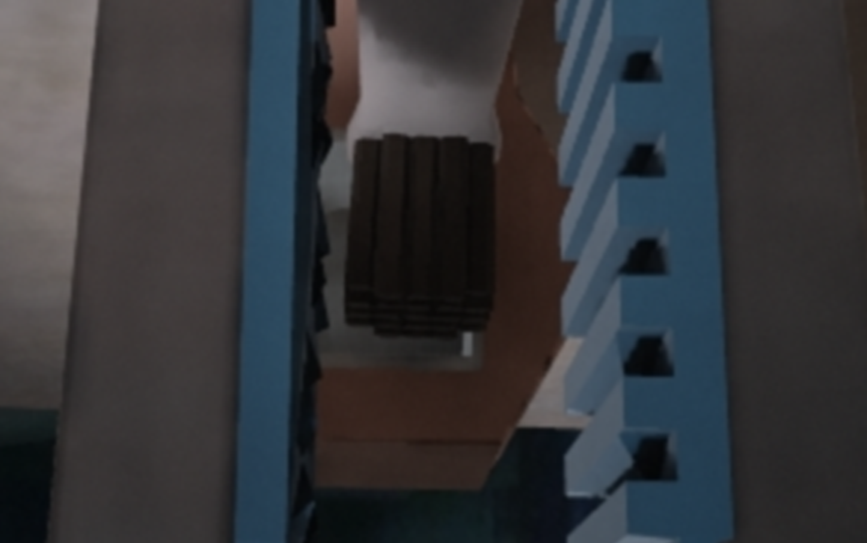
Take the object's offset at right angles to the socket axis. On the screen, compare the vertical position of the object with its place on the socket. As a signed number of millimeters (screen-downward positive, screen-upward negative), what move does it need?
-2.9 mm

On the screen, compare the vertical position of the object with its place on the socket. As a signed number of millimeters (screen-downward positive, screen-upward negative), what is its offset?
+2.9 mm

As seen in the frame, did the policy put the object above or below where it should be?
Below

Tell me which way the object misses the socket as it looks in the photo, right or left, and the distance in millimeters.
Right, 2.5 millimeters

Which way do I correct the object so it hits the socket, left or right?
left

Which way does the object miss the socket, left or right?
right
